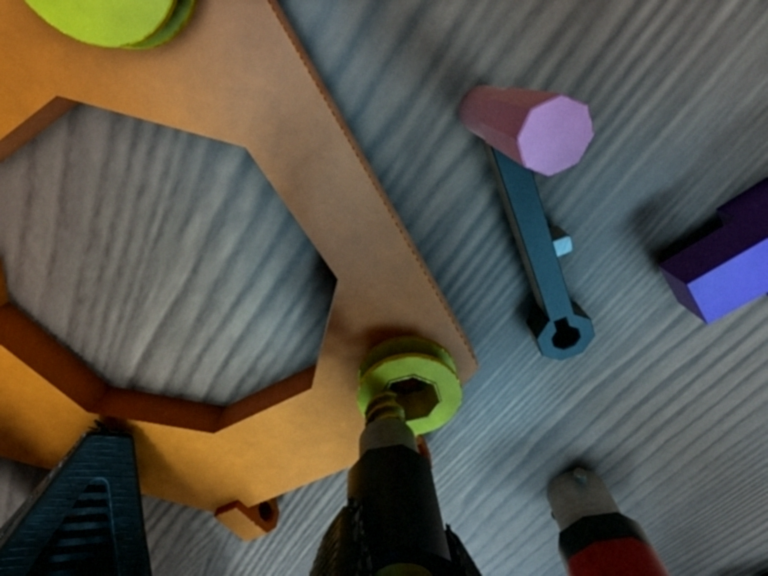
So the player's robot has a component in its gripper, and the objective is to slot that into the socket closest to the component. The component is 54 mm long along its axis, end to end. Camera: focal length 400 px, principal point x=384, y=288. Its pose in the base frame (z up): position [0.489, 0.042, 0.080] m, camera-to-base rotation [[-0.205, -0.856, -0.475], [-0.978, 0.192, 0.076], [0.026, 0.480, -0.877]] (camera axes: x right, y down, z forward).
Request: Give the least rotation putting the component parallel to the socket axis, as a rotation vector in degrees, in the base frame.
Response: [-3, -5, 0]

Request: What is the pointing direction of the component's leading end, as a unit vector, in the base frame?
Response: [-0.09, 0.06, -0.99]

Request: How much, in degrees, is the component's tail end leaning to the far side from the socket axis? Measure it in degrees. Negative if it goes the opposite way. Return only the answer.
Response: -6

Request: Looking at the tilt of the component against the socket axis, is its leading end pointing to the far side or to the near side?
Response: Far side
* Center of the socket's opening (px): x=409, y=399
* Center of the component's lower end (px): x=383, y=404
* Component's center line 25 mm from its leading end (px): x=389, y=467
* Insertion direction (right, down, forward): [-0.03, -0.48, 0.88]
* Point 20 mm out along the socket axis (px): x=415, y=451
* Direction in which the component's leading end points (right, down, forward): [-0.06, -0.38, 0.92]
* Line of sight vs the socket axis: 45 degrees
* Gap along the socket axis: 2.2 mm
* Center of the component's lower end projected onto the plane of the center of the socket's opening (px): x=383, y=399
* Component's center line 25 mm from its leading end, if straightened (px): x=386, y=474
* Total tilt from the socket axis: 6 degrees
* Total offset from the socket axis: 8.5 mm
